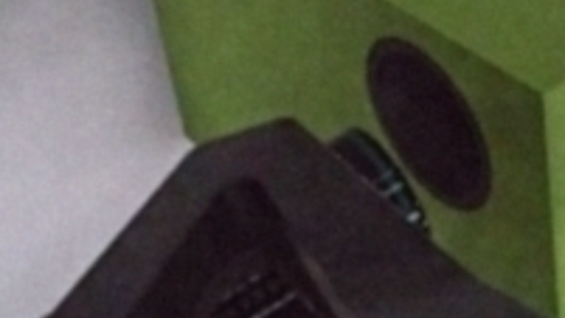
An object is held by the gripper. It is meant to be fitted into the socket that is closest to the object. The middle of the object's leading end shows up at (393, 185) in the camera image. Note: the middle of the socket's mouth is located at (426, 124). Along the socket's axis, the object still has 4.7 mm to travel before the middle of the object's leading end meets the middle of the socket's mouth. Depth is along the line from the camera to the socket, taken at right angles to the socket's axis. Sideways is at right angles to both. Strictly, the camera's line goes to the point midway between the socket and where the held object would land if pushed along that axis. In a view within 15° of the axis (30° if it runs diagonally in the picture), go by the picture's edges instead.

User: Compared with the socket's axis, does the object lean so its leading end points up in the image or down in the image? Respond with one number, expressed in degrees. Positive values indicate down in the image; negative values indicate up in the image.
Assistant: -1

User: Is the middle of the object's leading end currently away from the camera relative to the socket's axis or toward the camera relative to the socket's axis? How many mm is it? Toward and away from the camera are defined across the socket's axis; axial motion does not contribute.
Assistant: away, 3.4 mm

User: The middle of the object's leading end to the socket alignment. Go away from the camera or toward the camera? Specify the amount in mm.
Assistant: toward, 3.4 mm

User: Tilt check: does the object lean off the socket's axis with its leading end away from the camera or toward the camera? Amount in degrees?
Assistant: toward, 11°

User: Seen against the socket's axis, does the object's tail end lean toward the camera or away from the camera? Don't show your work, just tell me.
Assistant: away

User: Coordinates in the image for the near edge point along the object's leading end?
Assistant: (409, 176)

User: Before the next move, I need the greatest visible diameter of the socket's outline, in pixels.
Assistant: 166 px

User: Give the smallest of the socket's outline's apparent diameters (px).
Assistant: 74 px

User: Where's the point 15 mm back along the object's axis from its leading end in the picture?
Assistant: (263, 267)

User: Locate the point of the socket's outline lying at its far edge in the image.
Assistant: (396, 143)

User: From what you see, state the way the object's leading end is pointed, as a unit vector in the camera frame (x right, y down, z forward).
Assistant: [0.84, -0.48, 0.24]

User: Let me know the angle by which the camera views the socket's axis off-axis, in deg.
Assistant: 63°

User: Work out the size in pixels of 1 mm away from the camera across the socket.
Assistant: 4.7

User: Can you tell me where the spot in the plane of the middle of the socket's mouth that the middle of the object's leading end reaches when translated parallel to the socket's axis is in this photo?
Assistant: (430, 162)

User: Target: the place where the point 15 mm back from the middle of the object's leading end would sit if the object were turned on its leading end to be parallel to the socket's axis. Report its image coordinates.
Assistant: (267, 261)

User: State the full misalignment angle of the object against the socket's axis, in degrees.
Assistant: 11°
